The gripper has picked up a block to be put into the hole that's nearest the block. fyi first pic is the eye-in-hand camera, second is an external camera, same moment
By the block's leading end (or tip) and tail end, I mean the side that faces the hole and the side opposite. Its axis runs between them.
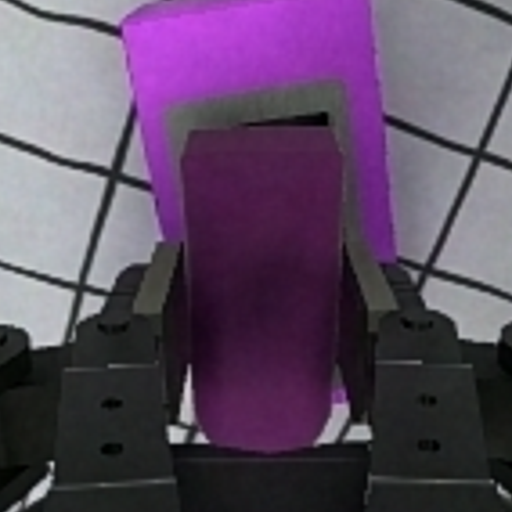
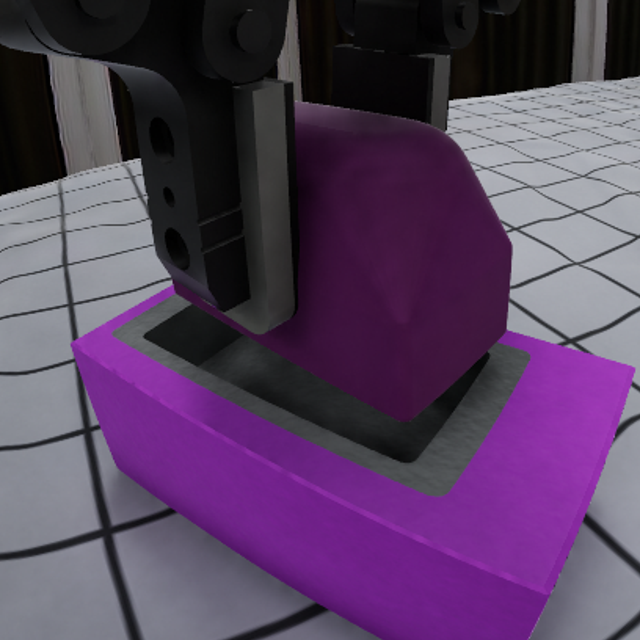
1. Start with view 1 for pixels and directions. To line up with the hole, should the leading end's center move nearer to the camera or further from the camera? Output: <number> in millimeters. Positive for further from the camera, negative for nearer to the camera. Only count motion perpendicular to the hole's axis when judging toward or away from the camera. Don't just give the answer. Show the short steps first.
View 1: leading end at (260, 261), hole at (277, 256)
View 2: leading end at (326, 312), hole at (306, 347)
Let g be the gap along the axis, d the offset away from view 1's camera, and s the offset to the right in view 1
s ≈ -3.9 mm
In view 1 it looks 0.7 mm out along the axis: 0.42 g + 0.91 d + 0.02 s = 0.7
In view 2 it looks 6.2 mm out along the axis: 0.82 g + 0.41 d - 0.41 s = 6.2
Solving: g = 6.7 mm, d = -2.3 mm
Answer: 2.3

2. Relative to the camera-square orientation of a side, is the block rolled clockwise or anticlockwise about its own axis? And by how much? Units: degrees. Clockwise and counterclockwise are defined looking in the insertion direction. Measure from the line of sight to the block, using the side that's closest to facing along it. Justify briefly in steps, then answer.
Across its leading end, its midline runs from (190, 261) to (330, 260)
Square to the camera, that would run from (191, 262) to (330, 259)
So it's rolled about 1° clockwise
Answer: Clockwise, 1°

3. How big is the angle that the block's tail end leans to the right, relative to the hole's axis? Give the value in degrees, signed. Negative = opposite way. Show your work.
Leading end at (260, 261)
30 mm back along its center line: (262, 331)
If it were straight, that would be at (263, 329)
The difference has a component of 1.5 px to the left
At about 5.39 px/mm, that's 1.5 / 5.39 = 0.3 mm
Its tail end leans asin(0.3 / 30) = 1° that way, so its leading end points to the right
Answer: -1

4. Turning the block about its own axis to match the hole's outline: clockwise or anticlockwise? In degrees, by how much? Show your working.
Across its leading end, its midline runs from (190, 261) to (330, 260)
Matched to the hole, that would run from (192, 270) to (330, 251)
So it's rolled about 8° clockwise
Answer: Anticlockwise, 8°

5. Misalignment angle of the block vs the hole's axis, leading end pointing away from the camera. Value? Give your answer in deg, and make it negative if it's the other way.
-1
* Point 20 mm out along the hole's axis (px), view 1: (281, 296)
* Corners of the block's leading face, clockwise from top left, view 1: (186, 125), (335, 125), (325, 376), (195, 376)
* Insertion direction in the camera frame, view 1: [0.02, -0.32, 0.95]
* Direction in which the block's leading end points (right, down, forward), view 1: [0.03, -0.34, 0.94]
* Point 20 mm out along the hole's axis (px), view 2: (298, 254)
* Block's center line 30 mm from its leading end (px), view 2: (315, 158)
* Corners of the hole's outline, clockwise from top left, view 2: (139, 335), (244, 272), (495, 353), (411, 466)
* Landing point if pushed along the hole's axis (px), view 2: (328, 341)
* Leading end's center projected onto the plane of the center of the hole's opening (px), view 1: (260, 248)
